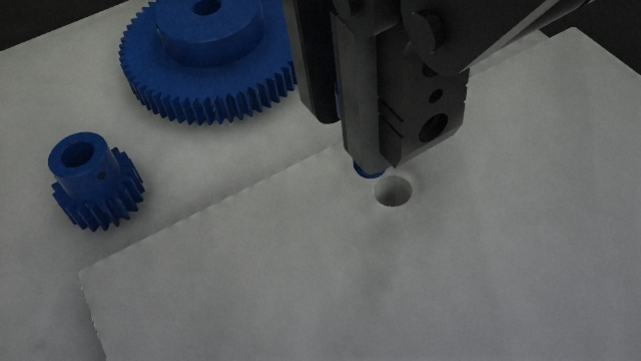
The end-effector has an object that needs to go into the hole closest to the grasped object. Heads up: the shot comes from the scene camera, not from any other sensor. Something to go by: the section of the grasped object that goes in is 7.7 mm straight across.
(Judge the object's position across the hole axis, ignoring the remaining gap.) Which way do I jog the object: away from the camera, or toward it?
toward
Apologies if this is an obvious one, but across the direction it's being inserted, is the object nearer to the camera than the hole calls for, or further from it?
further
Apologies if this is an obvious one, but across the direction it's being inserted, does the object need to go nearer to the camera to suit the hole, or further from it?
nearer
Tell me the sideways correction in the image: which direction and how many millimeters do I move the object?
Right, 5 mm
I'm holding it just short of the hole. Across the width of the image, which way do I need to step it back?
To the right.
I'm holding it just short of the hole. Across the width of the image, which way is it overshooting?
To the left.
